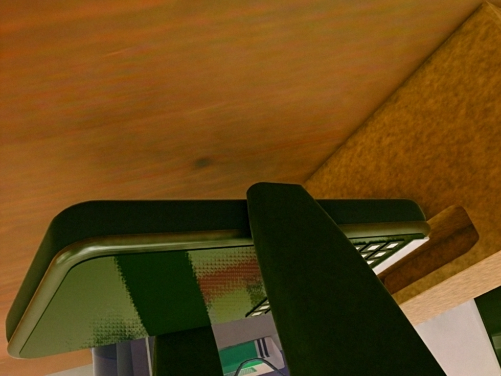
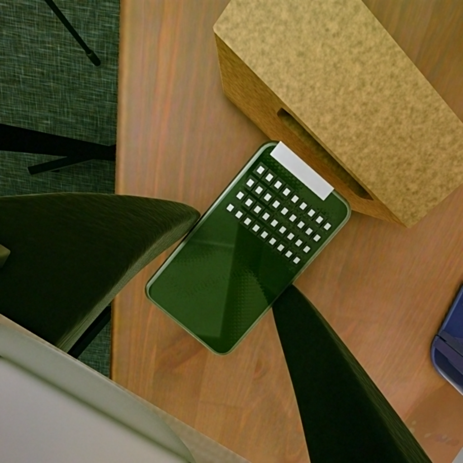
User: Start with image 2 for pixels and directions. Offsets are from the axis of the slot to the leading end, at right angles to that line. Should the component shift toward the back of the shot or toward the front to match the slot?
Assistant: Toward the front
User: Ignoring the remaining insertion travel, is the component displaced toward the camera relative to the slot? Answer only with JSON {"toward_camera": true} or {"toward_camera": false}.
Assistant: {"toward_camera": false}
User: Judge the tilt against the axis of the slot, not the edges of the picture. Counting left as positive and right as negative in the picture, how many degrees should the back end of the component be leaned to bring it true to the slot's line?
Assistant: 4°
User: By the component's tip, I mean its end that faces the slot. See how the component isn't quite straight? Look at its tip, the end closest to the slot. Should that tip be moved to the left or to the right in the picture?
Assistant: Right
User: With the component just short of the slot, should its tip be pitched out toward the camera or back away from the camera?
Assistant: Out toward the camera
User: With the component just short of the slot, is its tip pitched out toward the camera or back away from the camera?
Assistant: Back away from the camera
